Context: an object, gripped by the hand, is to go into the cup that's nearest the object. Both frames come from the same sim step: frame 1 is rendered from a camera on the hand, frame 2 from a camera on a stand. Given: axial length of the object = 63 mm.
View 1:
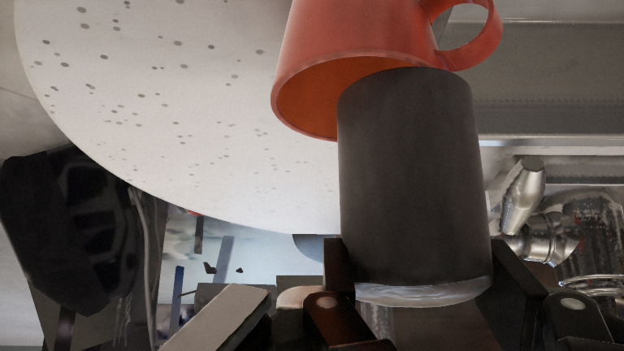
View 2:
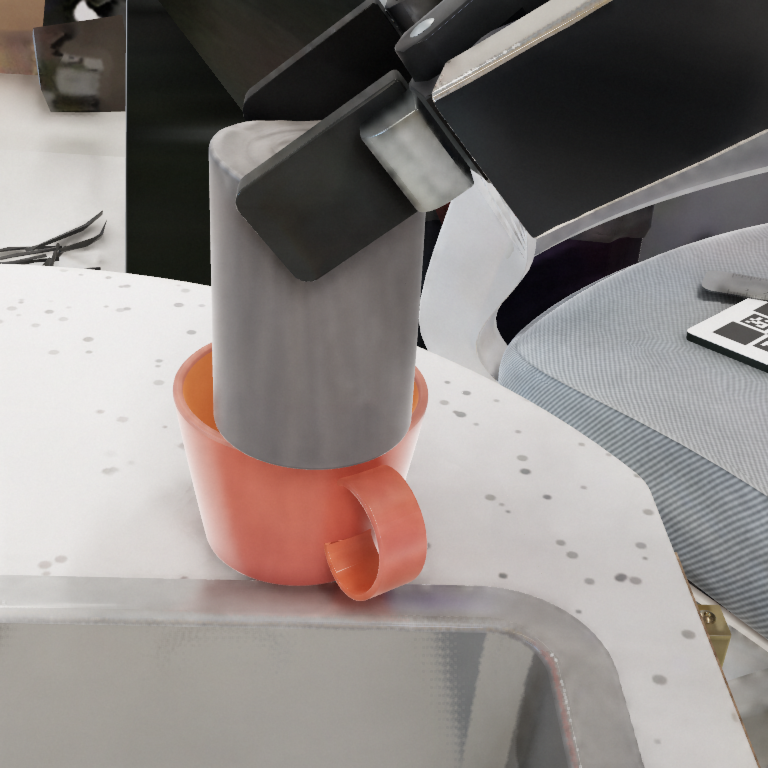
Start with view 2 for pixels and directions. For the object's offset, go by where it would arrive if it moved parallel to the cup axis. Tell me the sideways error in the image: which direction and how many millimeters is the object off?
Right, 2.7 mm
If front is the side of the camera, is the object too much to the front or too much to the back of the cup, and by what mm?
Too much to the front, 13.8 mm.
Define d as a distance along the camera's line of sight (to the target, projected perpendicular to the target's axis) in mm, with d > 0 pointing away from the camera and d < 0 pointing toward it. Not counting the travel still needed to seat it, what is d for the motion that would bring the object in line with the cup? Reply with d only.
13.8
